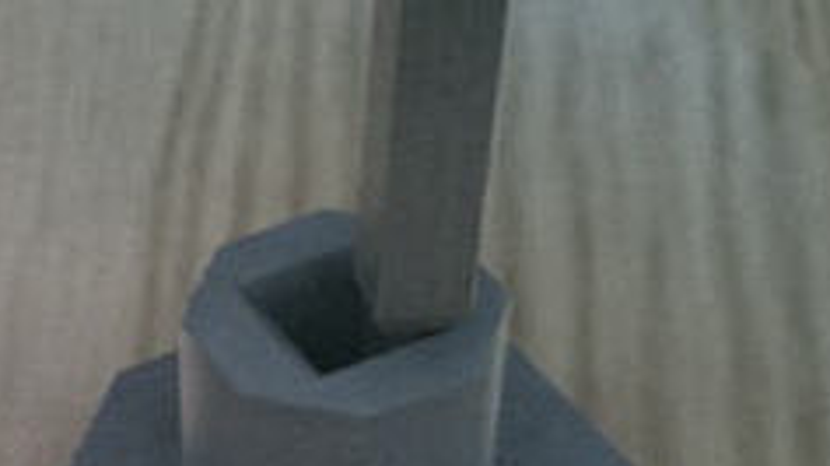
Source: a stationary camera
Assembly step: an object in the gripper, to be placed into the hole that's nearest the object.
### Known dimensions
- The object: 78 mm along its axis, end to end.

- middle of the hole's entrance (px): (344, 306)
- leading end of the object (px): (409, 312)
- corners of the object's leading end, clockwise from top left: (353, 292), (443, 283), (467, 332), (375, 342)
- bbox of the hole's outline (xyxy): [239, 240, 452, 375]
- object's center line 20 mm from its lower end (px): (432, 77)
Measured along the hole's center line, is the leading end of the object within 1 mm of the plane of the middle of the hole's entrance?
yes
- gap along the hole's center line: 0.1 cm
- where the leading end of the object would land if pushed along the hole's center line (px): (409, 322)
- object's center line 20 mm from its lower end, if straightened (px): (424, 95)
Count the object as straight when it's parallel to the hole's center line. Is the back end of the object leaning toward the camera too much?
No
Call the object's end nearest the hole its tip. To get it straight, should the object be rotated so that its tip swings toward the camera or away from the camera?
Away from the camera
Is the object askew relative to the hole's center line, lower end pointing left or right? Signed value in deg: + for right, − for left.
-1
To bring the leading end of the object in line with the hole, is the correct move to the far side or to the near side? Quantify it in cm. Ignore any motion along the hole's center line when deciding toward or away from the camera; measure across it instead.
far side, 0.2 cm
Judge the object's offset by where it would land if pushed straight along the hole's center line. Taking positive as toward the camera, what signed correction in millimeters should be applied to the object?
-2 mm
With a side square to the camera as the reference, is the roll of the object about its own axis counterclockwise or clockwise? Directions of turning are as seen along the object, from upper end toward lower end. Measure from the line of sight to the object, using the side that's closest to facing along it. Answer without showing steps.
counterclockwise
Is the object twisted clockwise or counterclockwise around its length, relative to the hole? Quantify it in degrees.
clockwise, 17 degrees
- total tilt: 7 degrees
